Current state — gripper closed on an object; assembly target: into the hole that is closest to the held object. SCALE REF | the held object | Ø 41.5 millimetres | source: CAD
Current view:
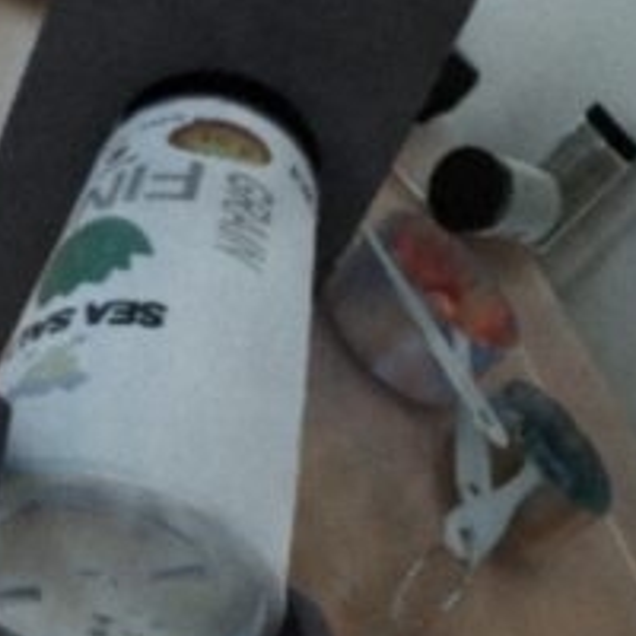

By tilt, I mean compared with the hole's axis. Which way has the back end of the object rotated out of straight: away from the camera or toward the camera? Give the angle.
Away from the camera, 4°
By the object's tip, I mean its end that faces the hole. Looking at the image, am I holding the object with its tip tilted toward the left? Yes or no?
Yes
